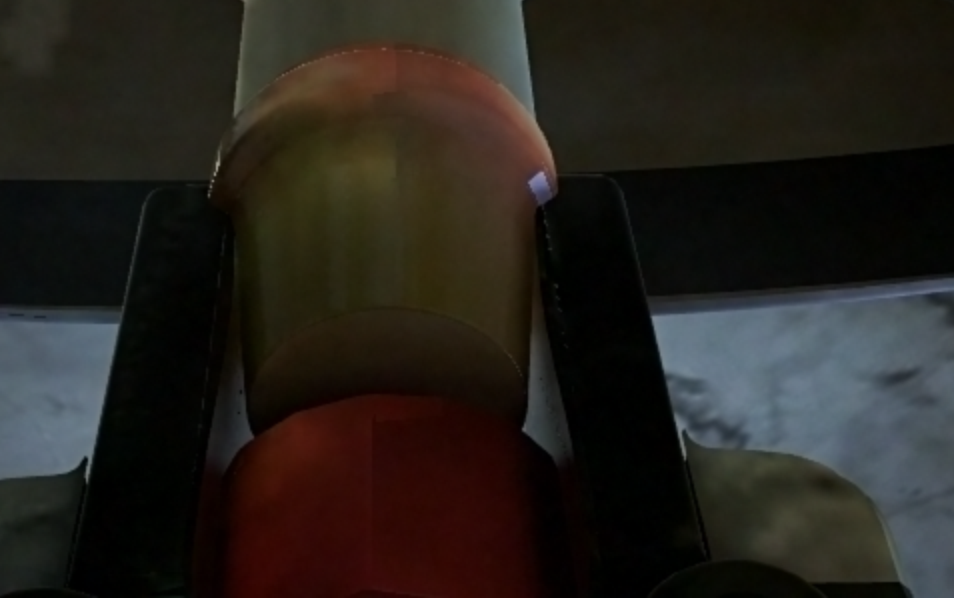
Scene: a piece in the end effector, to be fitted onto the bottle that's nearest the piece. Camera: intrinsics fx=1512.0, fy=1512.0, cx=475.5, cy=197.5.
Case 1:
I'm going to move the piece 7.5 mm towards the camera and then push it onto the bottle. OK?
Yes. It's already straight, so go ahead.
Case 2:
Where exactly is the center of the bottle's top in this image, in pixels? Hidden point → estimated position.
(388, 411)
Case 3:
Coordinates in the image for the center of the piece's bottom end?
(391, 518)
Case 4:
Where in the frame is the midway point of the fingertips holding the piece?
(388, 267)
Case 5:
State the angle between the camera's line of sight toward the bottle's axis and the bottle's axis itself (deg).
46
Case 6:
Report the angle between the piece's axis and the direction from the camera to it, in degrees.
51
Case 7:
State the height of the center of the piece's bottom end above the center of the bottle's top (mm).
2.6
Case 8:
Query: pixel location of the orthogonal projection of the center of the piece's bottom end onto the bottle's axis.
(388, 441)
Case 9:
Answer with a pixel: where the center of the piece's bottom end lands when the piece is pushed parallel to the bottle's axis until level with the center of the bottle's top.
(391, 488)
